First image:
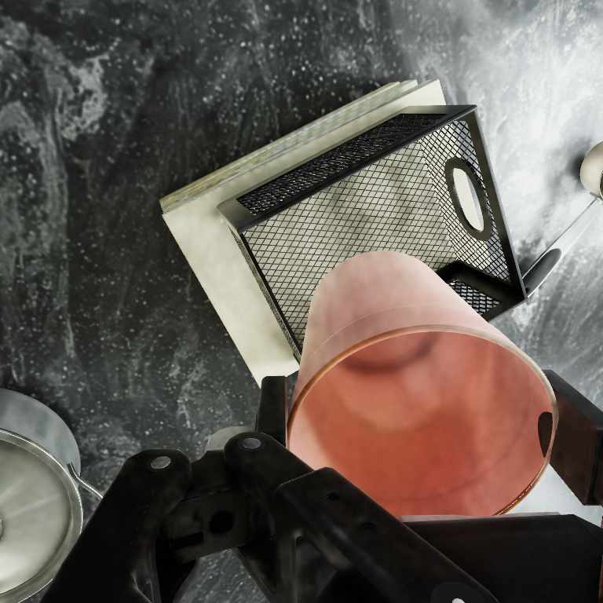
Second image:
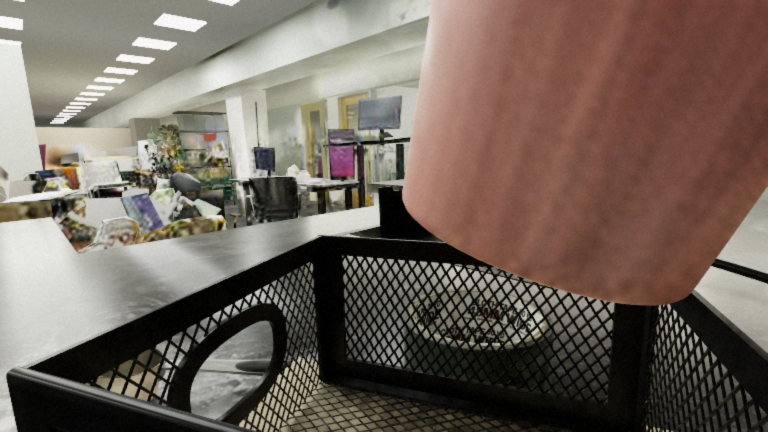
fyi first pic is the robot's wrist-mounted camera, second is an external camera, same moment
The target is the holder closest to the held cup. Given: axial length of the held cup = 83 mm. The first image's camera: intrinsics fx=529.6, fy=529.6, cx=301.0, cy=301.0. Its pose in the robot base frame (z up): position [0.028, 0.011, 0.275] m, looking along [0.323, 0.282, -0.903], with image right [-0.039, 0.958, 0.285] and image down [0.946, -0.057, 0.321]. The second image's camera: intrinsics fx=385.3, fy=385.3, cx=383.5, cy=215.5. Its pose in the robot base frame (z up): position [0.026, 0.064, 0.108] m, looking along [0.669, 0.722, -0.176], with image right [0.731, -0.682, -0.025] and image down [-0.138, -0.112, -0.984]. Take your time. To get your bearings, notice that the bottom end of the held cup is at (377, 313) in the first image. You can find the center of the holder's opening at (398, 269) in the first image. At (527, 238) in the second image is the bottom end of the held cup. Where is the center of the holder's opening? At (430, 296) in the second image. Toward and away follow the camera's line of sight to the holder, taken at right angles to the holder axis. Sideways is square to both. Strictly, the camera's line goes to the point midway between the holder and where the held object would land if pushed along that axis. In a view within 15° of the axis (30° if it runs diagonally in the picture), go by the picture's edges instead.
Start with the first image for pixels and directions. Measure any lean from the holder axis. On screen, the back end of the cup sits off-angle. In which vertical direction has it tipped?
Down
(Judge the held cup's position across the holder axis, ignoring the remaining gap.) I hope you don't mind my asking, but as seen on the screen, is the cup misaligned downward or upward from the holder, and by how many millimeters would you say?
Downward, 20.4 mm
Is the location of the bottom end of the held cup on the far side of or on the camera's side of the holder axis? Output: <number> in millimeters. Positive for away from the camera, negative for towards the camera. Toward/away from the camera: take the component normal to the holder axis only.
-4.0
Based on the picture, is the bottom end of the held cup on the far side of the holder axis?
No
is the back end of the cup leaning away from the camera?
no
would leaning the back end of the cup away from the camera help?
yes
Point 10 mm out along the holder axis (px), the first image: (409, 276)
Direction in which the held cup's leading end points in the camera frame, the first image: [-0.02, -0.42, 0.91]
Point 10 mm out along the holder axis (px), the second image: (430, 252)
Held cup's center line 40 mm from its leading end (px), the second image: (601, 39)
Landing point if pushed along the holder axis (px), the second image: (525, 295)
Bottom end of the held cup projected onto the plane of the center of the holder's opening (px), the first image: (365, 303)
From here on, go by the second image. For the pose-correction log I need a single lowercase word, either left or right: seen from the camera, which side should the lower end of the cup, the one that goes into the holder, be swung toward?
right
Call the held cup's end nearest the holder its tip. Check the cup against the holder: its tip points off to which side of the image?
Left
